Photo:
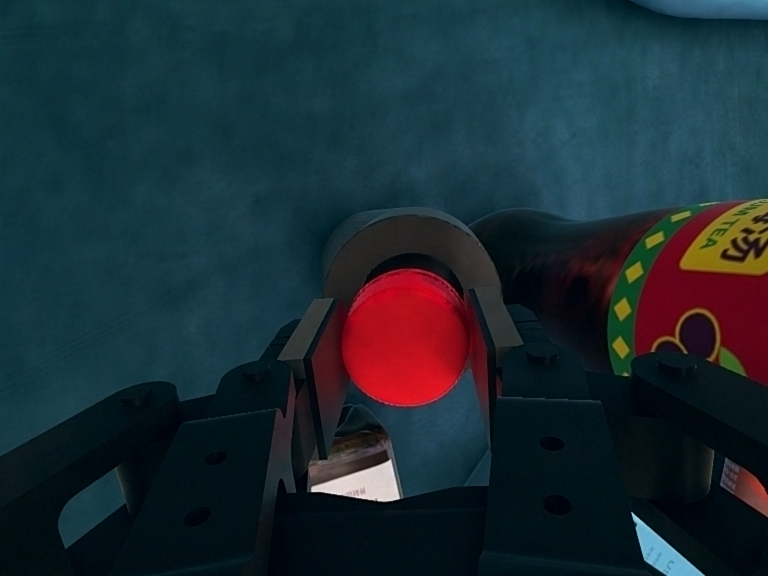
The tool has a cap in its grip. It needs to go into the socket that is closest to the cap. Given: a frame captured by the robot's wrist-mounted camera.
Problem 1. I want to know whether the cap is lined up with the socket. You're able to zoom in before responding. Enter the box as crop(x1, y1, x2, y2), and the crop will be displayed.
crop(290, 170, 530, 410)
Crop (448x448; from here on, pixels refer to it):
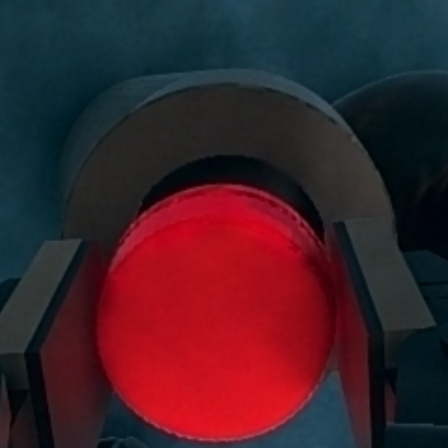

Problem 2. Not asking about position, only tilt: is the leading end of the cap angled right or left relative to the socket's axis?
Left

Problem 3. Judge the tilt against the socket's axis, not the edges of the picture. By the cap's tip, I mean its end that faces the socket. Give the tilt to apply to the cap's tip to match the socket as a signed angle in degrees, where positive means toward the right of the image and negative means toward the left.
+2°

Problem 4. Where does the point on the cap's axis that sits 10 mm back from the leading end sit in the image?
(218, 318)

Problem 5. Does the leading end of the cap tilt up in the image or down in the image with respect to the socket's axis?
Up

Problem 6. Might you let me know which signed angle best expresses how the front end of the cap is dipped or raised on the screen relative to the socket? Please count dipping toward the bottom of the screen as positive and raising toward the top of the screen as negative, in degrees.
-2°

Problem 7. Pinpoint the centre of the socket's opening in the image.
(226, 252)

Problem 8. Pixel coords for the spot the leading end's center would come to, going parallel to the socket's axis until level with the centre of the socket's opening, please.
(225, 254)

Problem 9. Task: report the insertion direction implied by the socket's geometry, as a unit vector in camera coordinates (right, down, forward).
[0.09, -0.22, 0.97]

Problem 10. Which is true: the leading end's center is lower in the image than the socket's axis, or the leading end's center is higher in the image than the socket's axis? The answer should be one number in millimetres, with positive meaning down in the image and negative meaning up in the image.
0.3

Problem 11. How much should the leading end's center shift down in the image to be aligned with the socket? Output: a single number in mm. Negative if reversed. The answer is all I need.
-0.3
